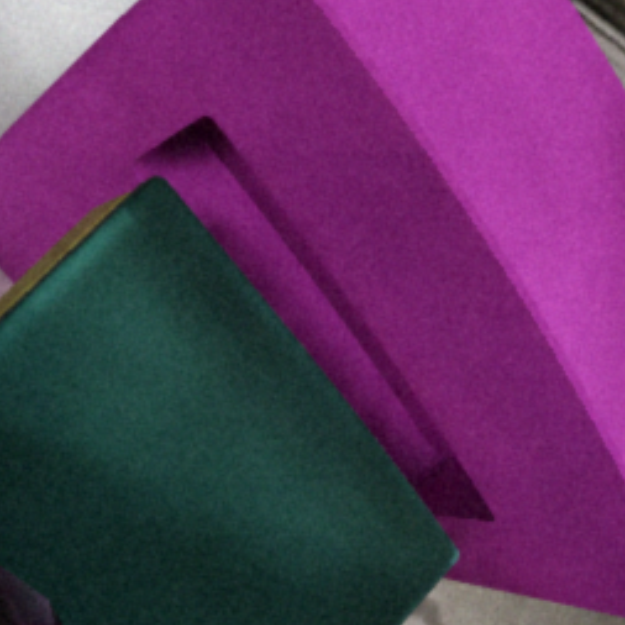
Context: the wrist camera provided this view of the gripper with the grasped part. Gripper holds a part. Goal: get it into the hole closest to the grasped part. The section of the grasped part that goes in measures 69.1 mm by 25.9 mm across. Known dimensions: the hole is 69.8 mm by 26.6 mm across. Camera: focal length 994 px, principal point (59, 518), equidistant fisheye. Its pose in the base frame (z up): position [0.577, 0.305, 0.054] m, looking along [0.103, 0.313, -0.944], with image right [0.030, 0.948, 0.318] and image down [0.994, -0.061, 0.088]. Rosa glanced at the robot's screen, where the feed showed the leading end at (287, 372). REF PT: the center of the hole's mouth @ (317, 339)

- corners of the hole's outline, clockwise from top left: (124, 164), (207, 112), (501, 524), (390, 509)
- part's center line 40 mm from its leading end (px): (90, 582)
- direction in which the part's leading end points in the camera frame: [0.69, -0.72, 0.07]
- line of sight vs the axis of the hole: 62°
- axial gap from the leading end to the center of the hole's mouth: 6.3 mm
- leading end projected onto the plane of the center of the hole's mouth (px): (315, 343)
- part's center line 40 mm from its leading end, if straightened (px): (89, 576)
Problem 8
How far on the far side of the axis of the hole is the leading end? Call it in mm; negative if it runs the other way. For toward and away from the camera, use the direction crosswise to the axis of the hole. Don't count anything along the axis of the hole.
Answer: 1.5
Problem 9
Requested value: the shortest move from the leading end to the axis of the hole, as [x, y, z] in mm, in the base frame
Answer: [-0.5, -0.4, 1.4]
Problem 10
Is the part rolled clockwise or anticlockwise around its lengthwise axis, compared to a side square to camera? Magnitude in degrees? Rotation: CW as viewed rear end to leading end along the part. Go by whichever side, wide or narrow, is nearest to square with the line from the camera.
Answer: clockwise, 21°
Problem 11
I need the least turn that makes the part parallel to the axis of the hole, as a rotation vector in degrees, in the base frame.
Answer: [-4, -3, -3]
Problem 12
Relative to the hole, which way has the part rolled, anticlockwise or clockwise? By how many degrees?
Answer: clockwise, 1°
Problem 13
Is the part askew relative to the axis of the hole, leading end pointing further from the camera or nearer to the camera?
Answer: nearer
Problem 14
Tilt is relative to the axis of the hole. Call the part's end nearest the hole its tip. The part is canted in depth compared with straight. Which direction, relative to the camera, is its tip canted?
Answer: Toward the camera
